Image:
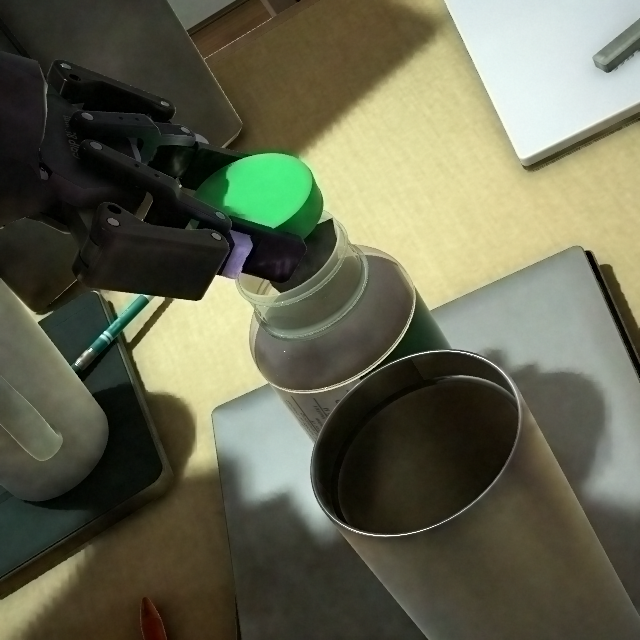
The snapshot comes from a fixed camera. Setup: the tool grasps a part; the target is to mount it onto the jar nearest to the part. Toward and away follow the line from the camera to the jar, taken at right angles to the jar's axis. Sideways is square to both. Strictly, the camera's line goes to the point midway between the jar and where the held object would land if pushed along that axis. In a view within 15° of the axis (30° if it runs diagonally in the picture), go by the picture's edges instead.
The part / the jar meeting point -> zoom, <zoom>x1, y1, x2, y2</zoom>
<zoom>180, 100, 400, 320</zoom>
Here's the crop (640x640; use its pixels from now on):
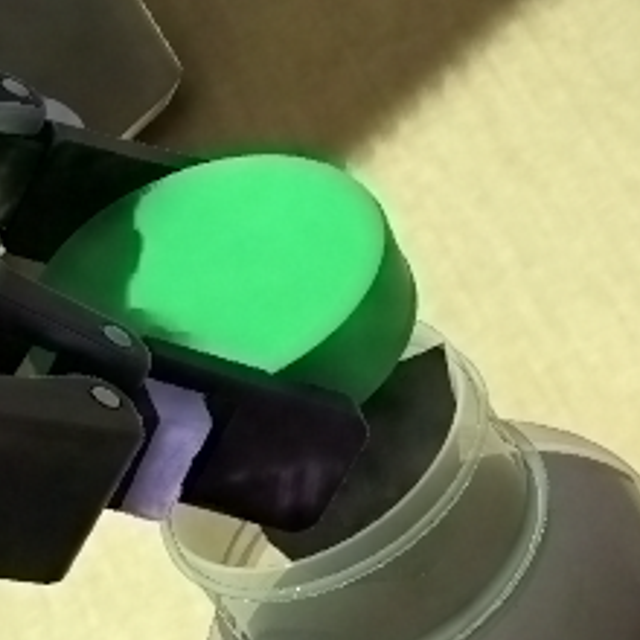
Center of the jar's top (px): (308, 440)
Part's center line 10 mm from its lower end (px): (210, 294)
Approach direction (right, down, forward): [0.42, 0.63, 0.65]
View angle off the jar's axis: 52 degrees
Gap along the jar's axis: 6.7 mm
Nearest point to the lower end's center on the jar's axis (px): (288, 410)
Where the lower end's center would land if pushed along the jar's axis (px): (250, 372)

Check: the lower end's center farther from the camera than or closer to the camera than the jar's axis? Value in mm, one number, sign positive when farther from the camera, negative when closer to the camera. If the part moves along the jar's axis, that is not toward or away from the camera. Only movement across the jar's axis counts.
21.9

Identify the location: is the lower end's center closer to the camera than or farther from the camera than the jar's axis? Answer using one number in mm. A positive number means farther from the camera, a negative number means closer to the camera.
21.9

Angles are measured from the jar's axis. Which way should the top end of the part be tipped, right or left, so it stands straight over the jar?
It should be tipped left.

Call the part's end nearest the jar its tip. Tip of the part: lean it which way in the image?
Right
